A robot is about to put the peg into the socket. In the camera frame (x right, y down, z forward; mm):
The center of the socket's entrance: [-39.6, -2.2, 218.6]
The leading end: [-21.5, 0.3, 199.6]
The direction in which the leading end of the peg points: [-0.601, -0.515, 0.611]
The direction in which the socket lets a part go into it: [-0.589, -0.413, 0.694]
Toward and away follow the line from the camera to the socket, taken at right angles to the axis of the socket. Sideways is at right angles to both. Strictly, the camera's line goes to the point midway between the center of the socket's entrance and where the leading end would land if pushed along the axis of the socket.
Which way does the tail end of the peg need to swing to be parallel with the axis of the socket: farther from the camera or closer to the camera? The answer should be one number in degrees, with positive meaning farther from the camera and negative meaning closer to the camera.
-7
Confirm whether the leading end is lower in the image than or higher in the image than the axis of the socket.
Higher
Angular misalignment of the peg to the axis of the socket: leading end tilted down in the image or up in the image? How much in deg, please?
Up, 4 degrees
